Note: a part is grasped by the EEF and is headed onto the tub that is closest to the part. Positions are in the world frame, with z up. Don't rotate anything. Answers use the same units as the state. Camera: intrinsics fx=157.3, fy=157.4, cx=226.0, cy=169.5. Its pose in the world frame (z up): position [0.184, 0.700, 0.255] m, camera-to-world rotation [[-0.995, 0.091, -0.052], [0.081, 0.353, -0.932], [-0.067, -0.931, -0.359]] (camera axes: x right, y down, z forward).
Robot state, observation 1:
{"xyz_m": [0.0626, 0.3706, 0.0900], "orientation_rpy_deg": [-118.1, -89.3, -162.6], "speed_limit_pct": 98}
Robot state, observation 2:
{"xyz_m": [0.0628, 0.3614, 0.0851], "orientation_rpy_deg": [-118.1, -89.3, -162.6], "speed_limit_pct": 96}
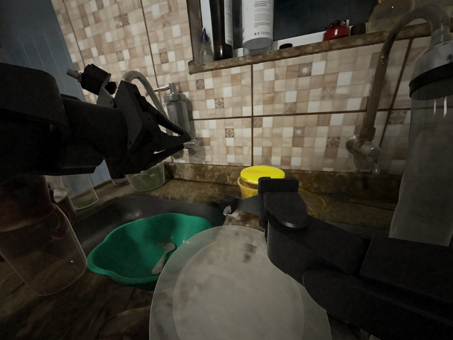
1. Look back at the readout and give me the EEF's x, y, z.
[0.0628, 0.3614, 0.0851]
